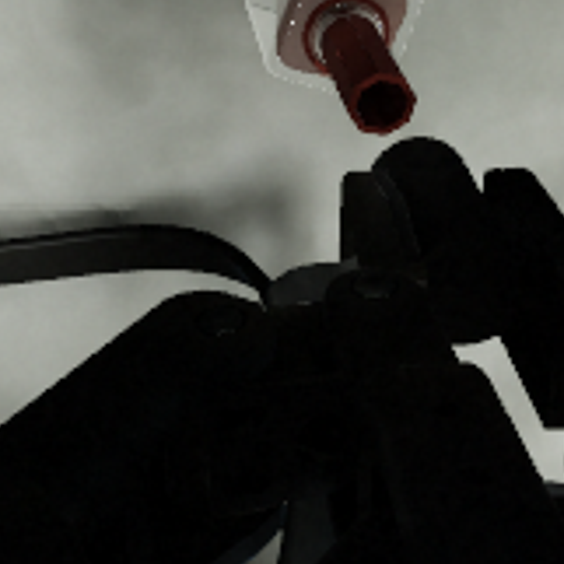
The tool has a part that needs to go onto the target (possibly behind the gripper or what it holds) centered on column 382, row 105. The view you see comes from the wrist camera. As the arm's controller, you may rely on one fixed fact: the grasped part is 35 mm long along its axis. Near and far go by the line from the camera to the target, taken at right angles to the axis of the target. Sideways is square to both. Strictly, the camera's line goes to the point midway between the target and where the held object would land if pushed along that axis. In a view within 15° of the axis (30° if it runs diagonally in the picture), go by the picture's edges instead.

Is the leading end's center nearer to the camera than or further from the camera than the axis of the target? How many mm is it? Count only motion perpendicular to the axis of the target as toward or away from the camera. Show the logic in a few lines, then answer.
Leading end at (417, 183), target at (382, 105)
Gap along the axis ≈ 19.9 mm
Pushed straight on, it lands at (389, 127)
Its miss has a component of 23.2 px further from the camera
Scale that way ≈ 4.84 px/mm
Offset = 23.2 / 4.84 = 4.8 mm
So: Further, 4.8 mm

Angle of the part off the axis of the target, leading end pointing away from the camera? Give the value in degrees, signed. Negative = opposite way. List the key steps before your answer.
Leading end at (417, 183)
30 mm back along its center line: (458, 276)
If it were straight, that would be at (472, 293)
The difference has a component of 20.4 px nearer to the camera
At about 5.78 px/mm, that's 20.4 / 5.78 = 3.5 mm
Its back end leans asin(3.5 / 30) = 7° that way, so its leading end points further from the camera
So: 7
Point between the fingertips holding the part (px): (432, 228)
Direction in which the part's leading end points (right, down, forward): [-0.03, -0.31, 0.95]
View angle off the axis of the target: 30°
